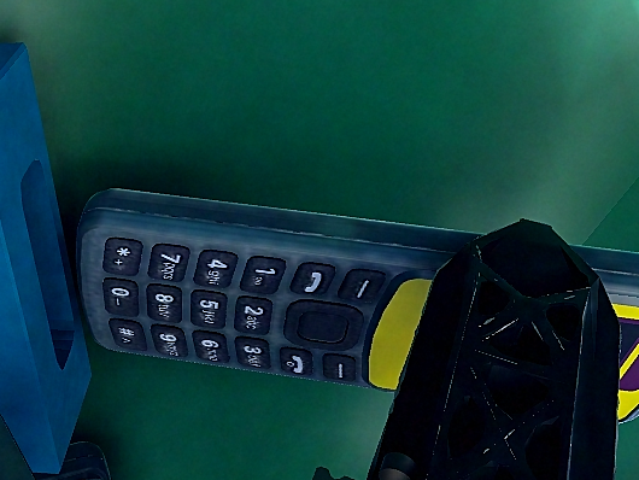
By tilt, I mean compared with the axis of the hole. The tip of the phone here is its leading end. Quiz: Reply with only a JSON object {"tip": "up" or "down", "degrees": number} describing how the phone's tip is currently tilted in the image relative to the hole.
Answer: {"tip": "up", "degrees": 7}
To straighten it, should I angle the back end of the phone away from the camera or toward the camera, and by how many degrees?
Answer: Toward the camera, 5 degrees
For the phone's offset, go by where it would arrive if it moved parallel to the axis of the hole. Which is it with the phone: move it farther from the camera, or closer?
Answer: Move it closer to the camera, 11.6 mm.
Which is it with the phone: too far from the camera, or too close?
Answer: Too far from the camera, 11.6 mm.
